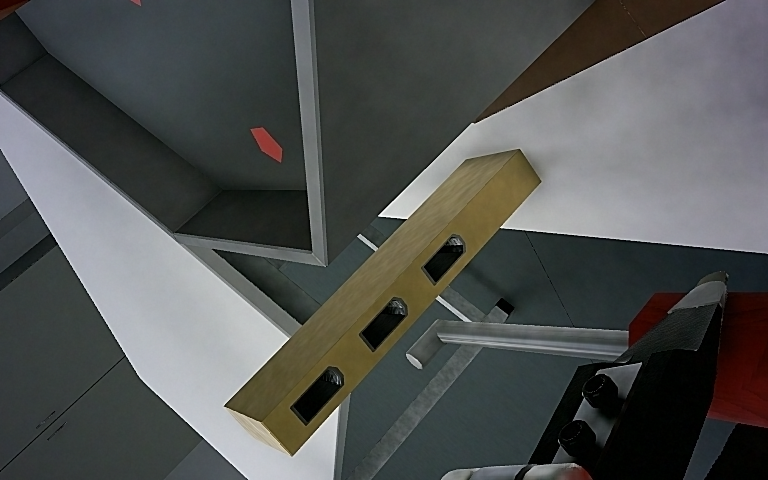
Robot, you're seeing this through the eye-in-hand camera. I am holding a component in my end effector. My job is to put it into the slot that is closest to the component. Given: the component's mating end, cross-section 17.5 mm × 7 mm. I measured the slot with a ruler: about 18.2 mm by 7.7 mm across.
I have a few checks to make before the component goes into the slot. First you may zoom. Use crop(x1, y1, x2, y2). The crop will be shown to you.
crop(300, 190, 590, 480)
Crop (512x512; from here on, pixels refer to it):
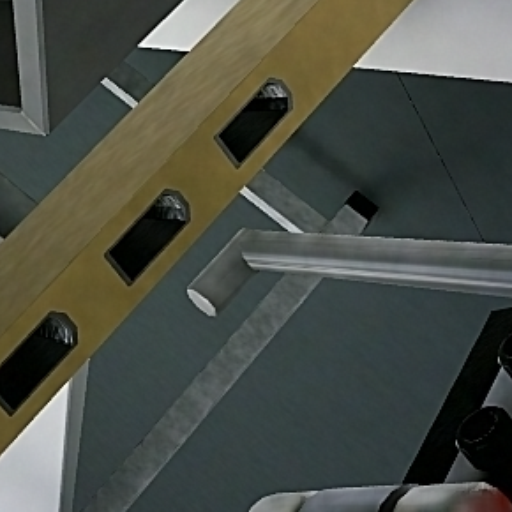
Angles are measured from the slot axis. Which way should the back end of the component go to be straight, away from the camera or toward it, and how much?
Away from the camera, 6 degrees.
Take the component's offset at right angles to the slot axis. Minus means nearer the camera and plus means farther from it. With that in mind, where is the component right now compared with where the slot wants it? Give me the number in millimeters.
+4.4 mm
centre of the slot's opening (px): x=150, y=234
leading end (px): x=223, y=268
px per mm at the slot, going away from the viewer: 4.4
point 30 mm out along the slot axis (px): x=235, y=243
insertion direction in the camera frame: [-0.50, 0.03, 0.86]
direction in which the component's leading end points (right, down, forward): [-0.42, 0.06, 0.91]
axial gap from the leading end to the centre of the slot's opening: 20.4 mm
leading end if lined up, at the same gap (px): x=206, y=240
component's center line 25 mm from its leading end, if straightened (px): x=304, y=279
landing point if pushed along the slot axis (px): x=166, y=260
